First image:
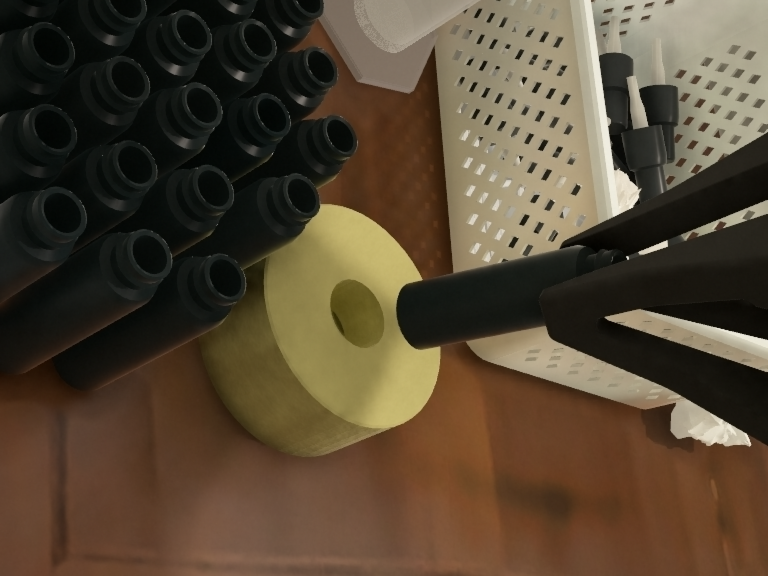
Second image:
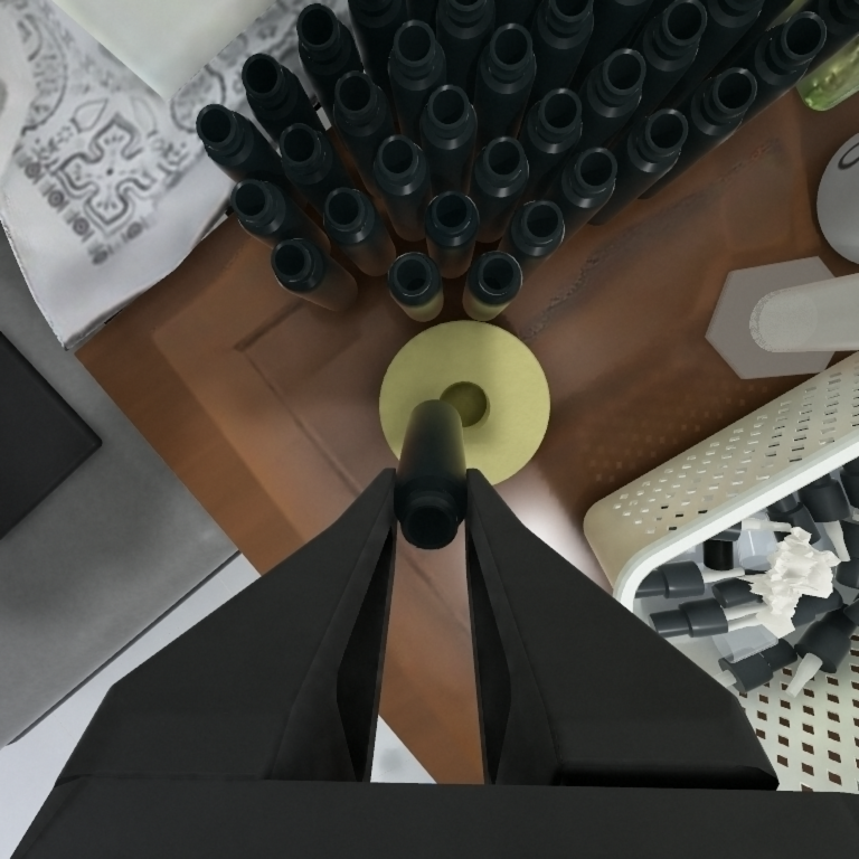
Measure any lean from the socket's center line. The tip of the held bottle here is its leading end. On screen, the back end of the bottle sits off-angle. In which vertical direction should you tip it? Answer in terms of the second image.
Up
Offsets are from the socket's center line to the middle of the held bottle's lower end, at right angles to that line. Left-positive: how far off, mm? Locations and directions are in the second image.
11.0 mm
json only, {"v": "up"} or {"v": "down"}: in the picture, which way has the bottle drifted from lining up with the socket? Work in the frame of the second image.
{"v": "down"}
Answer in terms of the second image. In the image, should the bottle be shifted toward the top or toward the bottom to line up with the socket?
Toward the top
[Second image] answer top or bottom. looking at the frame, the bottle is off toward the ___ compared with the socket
bottom
